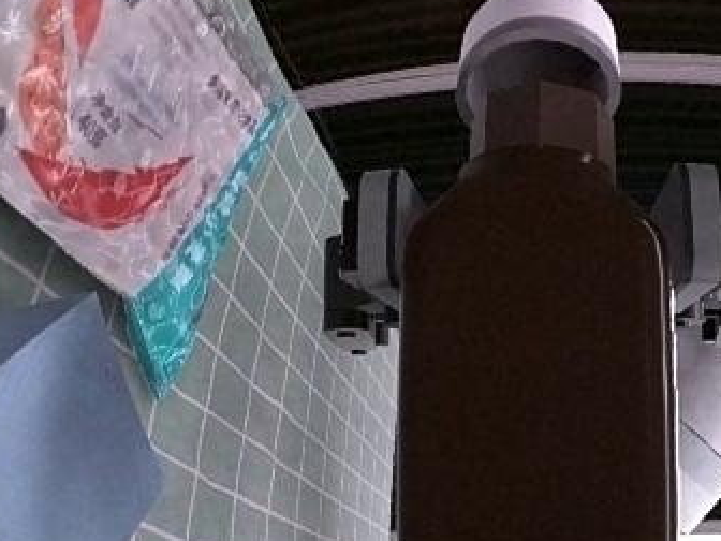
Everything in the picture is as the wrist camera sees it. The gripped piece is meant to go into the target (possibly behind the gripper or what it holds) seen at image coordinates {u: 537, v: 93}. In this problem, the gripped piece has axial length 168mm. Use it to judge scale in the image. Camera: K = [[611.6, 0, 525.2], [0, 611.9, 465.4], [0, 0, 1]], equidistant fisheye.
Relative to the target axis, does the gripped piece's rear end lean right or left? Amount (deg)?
1 degree left

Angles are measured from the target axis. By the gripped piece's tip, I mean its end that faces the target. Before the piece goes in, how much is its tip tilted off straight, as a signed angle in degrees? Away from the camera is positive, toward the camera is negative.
-14°

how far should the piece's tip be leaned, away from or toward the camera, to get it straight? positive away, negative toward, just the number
+14°
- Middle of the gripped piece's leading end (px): x=542, y=120
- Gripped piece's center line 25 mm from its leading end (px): x=542, y=221
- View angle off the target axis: 41 degrees
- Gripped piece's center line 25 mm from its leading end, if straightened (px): x=544, y=206
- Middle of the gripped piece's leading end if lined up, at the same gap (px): x=538, y=118
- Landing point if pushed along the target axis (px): x=541, y=95
